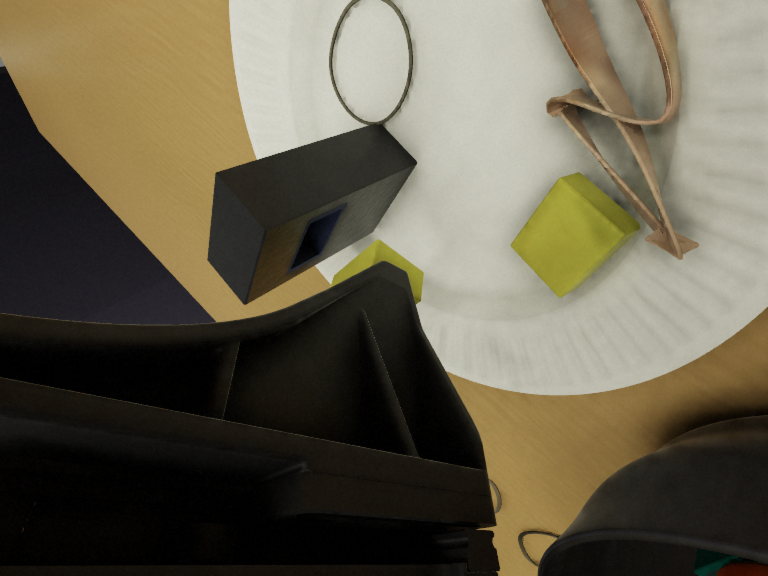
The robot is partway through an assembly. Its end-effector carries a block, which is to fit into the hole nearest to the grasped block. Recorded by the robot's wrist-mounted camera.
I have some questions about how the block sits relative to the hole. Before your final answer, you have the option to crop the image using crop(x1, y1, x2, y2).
crop(220, 120, 410, 310)
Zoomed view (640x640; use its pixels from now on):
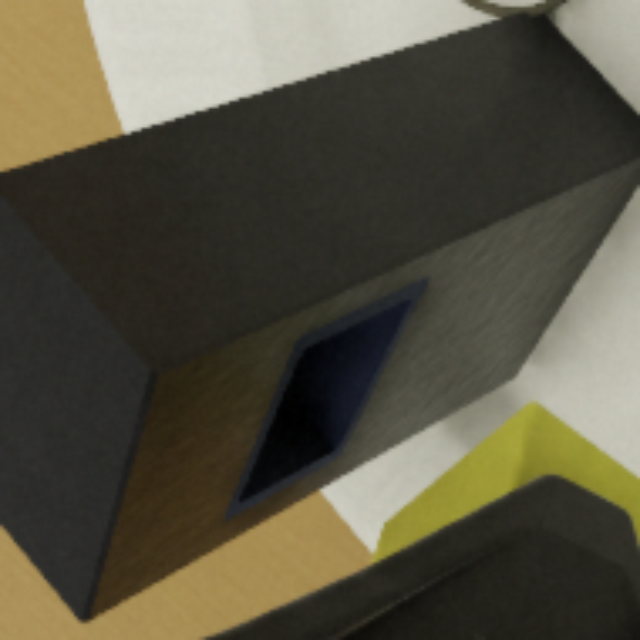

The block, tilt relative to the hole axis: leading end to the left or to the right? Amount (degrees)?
left, 14 degrees

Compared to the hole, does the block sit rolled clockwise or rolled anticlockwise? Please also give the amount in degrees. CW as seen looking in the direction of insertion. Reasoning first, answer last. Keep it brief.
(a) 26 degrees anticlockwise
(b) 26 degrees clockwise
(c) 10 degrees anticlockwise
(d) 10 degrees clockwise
Across its leading end, its midline runs from [367, 568] to [522, 442]
Matched to the hole, that would run from [373, 550] to [517, 461]
So it's rolled about 10° clockwise
Answer: d

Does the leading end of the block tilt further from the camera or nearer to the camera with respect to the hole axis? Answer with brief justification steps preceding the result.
If it were straight, the block would be seen about 78° from end-on
It's seen about 109° from end-on
Its rear end leans 109 - 78 = 31° further from the camera, so its leading end points nearer to the camera
Answer: nearer
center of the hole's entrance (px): [321, 405]
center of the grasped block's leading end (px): [440, 509]
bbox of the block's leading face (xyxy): [351, 395, 533, 616]
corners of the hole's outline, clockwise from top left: [302, 350], [413, 296], [337, 449], [237, 504]
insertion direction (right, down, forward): [-0.66, -0.74, 0.12]
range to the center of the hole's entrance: 16.0 cm
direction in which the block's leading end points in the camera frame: [-0.76, -0.51, -0.41]
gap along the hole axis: 19.4 mm
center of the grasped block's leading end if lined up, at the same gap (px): [426, 525]
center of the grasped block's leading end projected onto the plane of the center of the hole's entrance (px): [334, 388]
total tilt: 34 degrees
